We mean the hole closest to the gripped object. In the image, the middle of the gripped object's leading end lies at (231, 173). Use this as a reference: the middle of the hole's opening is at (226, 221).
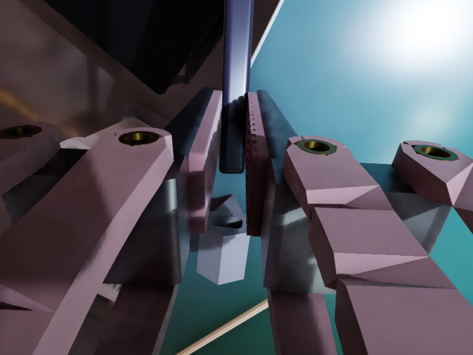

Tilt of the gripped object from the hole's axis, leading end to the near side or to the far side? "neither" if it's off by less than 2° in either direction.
near side
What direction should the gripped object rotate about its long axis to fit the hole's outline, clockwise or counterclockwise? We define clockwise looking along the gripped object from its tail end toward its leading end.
clockwise
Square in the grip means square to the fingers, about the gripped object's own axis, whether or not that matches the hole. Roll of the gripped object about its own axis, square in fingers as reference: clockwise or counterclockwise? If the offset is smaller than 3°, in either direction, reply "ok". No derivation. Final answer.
counterclockwise
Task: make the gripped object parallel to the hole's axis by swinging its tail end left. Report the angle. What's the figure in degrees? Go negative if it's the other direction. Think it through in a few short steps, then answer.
Leading end at (231, 173)
50 mm back along its center line: (237, 33)
If it were straight, that would be at (247, 29)
The difference has a component of 9.4 px left
At about 2.96 px/mm, that's 9.4 / 2.96 = 3.2 mm
Its tail end leans asin(3.2 / 50) = 4° that way, so its leading end points right
Final answer: -4
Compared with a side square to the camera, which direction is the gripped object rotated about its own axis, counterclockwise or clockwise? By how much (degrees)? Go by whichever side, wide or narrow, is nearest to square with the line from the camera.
10° counterclockwise
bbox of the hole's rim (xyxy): [210, 215, 242, 228]
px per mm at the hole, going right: 2.4
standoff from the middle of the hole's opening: 21.6 mm
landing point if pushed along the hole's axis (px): (225, 222)
